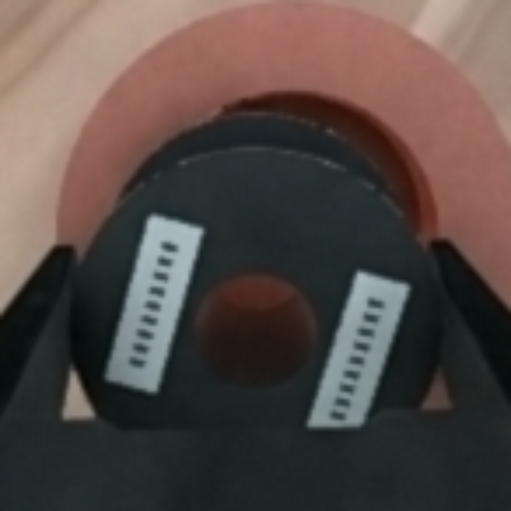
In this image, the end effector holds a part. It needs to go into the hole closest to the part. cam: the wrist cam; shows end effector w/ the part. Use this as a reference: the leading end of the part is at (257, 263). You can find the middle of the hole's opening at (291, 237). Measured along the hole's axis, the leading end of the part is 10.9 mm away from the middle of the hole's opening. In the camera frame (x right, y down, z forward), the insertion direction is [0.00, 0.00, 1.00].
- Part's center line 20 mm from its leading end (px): (256, 297)
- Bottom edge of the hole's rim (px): (292, 384)
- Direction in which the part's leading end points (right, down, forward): [0.01, -0.19, 0.98]
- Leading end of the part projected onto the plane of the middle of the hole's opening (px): (257, 255)

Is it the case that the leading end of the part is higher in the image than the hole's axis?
No

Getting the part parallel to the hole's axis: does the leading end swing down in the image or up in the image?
Down

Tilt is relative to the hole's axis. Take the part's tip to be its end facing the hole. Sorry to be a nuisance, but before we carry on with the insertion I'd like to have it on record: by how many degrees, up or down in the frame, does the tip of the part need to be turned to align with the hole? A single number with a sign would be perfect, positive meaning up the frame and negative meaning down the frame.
-11°
